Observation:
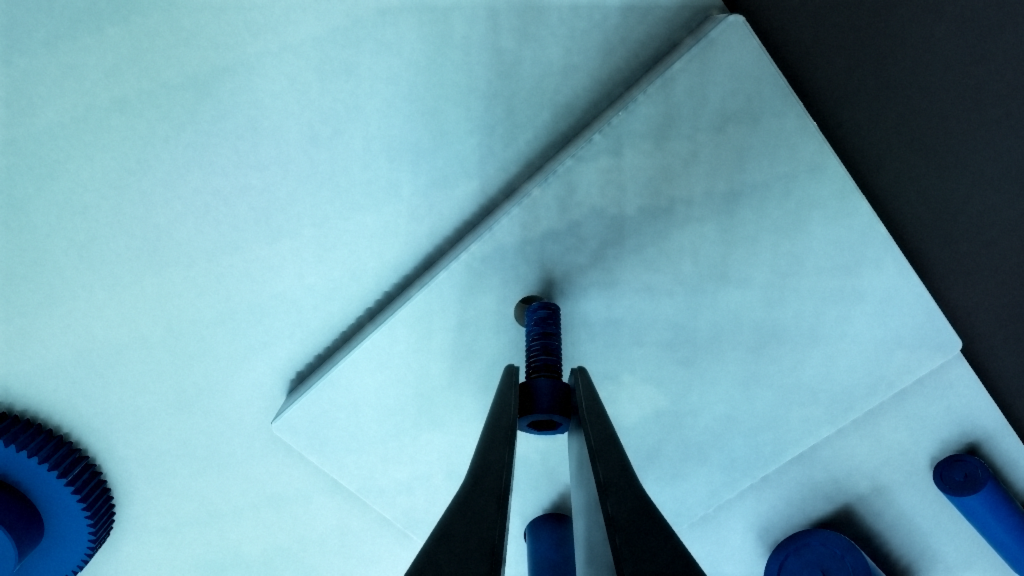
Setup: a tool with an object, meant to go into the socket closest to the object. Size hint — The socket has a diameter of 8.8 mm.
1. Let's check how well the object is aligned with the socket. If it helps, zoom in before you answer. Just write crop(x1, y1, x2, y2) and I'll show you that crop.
crop(430, 240, 660, 470)
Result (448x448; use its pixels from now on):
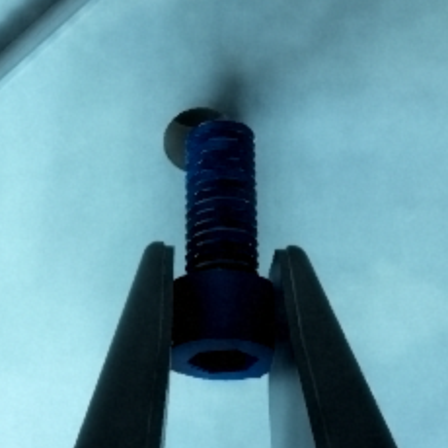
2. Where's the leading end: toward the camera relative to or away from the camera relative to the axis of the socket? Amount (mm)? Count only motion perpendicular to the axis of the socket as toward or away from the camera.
2.5 mm toward
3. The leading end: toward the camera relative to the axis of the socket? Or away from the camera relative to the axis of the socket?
toward
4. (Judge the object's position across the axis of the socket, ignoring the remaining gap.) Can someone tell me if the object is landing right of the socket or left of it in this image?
It's landing right of it.
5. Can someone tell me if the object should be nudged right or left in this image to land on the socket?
It should be nudged left.
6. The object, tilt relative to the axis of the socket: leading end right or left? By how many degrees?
7 degrees right
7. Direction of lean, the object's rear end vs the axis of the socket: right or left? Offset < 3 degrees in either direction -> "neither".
left
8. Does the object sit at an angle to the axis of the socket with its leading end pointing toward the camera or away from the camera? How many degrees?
33 degrees toward
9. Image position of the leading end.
(220, 135)
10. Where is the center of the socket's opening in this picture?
(200, 141)
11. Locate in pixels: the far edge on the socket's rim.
(204, 173)
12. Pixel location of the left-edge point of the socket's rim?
(164, 145)
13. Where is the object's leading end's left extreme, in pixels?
(185, 136)
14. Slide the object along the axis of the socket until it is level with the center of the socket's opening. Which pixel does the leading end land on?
(217, 121)
